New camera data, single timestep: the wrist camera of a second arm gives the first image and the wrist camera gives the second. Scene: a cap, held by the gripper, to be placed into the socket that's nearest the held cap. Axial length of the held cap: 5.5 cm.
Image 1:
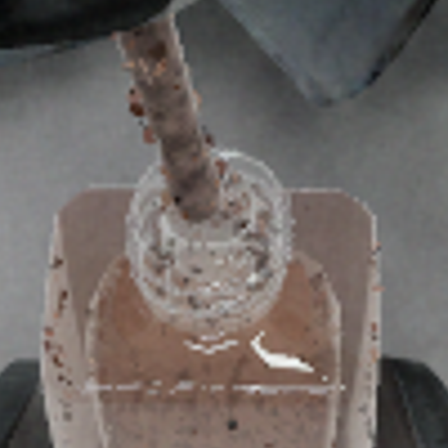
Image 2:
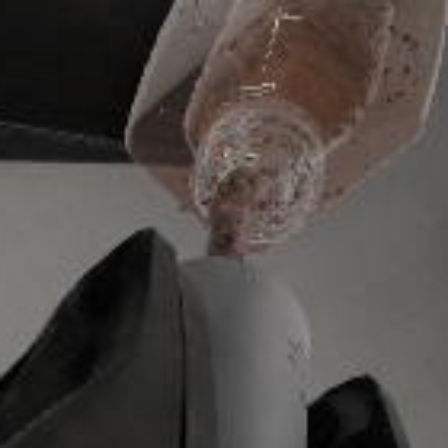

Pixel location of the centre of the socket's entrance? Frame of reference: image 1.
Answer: [207, 203]

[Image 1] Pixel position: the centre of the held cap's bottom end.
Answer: [197, 206]

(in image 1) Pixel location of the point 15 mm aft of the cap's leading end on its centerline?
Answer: [148, 57]

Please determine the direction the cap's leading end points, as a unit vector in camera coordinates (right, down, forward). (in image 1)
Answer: [0.17, 0.45, 0.88]

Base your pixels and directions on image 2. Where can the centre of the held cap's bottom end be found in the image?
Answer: [233, 194]

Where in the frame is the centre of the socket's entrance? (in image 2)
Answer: [251, 197]

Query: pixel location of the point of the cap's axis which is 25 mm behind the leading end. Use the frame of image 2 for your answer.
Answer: [219, 336]

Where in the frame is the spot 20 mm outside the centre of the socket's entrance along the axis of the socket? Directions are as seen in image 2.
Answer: [214, 329]

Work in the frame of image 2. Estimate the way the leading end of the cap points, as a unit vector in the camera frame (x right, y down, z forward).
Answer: [0.10, -0.44, 0.89]

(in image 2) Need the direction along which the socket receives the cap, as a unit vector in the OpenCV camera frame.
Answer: [0.21, -0.54, 0.81]

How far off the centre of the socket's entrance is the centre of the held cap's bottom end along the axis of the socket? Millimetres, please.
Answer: 3 mm

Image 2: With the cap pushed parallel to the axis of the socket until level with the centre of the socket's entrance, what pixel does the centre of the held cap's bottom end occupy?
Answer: [238, 177]

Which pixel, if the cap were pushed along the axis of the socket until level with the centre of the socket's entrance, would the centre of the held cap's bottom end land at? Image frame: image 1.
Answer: [197, 230]

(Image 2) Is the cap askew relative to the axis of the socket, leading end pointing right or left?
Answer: left

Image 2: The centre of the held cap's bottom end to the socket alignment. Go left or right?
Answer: right

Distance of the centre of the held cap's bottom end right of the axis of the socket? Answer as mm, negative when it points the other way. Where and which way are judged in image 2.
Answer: -2

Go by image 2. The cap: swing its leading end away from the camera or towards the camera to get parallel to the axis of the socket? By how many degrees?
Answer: towards, 8.6 deg

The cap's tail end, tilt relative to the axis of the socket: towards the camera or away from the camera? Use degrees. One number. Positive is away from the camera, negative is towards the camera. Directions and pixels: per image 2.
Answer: -8.6

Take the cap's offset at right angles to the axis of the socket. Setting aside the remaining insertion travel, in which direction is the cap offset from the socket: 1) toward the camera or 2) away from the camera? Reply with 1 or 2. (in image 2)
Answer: 1
